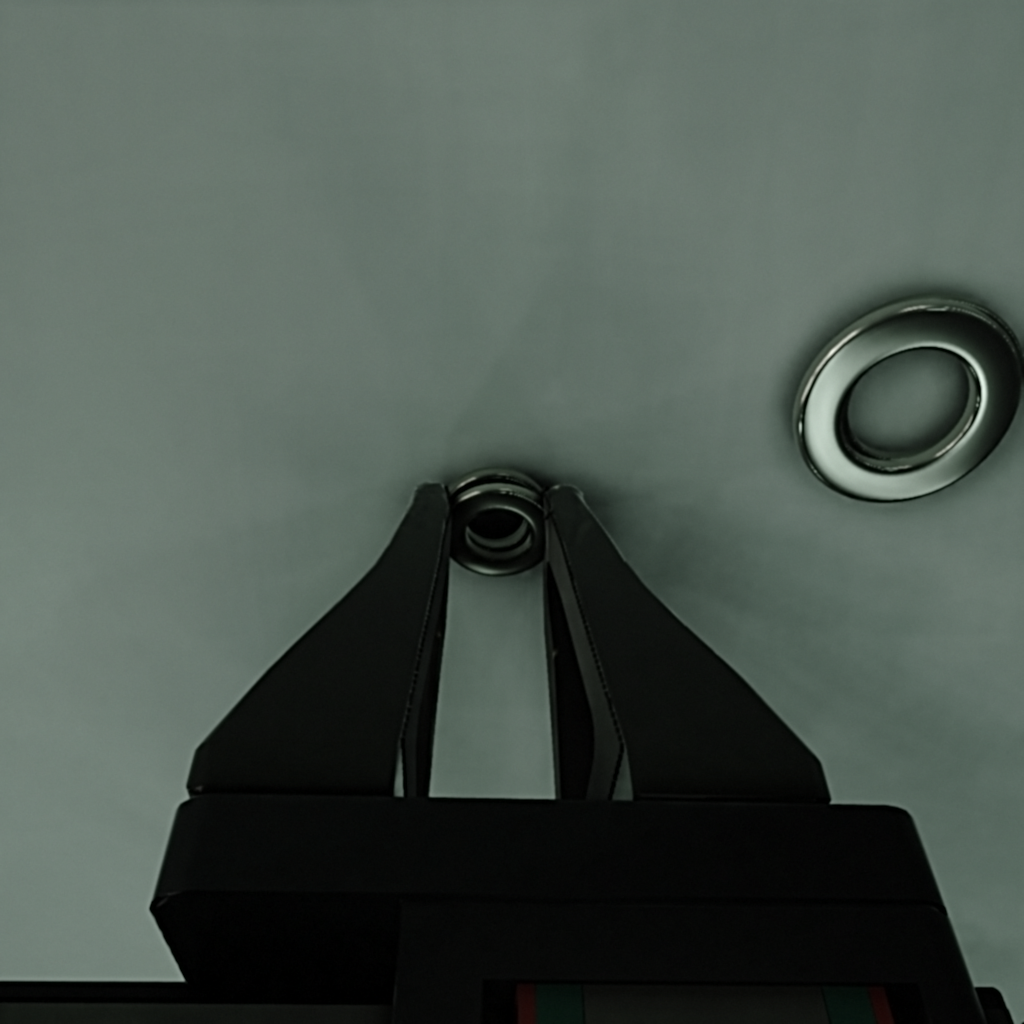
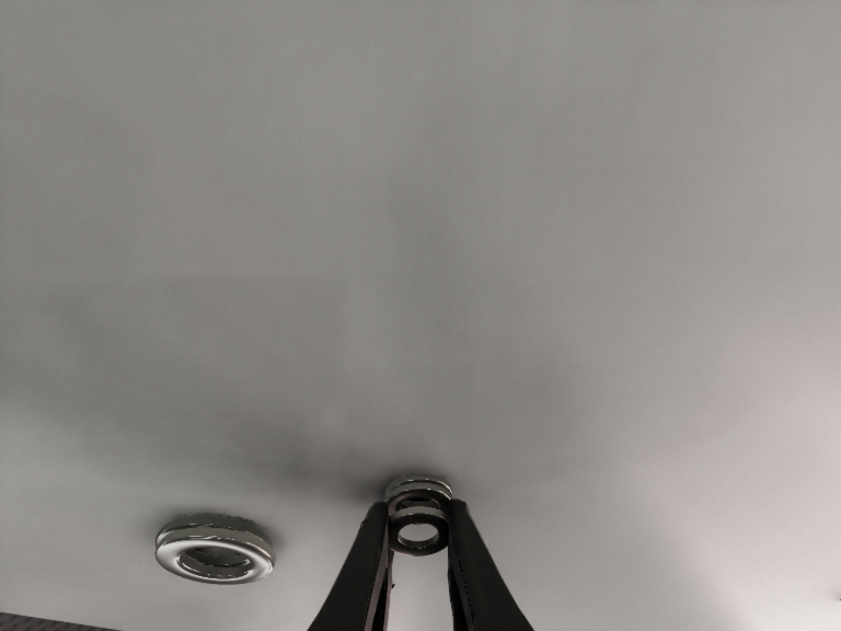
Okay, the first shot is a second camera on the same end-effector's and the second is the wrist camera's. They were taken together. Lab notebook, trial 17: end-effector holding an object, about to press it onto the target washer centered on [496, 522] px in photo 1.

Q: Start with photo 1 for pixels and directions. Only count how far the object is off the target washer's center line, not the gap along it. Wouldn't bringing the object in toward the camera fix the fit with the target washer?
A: No
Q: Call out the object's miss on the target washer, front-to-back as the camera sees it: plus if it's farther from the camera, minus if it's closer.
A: -2 mm
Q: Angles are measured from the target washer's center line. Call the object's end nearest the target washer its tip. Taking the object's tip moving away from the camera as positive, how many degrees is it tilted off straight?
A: -7°
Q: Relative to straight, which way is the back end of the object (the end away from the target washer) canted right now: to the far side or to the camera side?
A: Far side
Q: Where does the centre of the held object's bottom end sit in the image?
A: [498, 528]
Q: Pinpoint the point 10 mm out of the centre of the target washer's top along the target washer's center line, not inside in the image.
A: [496, 556]
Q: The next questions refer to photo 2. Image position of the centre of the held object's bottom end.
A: [418, 528]
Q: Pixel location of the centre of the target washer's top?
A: [418, 508]
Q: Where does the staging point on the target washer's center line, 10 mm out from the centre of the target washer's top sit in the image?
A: [419, 549]
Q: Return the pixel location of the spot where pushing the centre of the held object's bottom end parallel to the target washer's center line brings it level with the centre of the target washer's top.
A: [417, 511]
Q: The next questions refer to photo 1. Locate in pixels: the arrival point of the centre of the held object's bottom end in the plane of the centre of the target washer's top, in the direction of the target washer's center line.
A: [498, 513]
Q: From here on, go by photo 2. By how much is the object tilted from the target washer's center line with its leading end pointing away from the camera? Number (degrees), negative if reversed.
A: 7
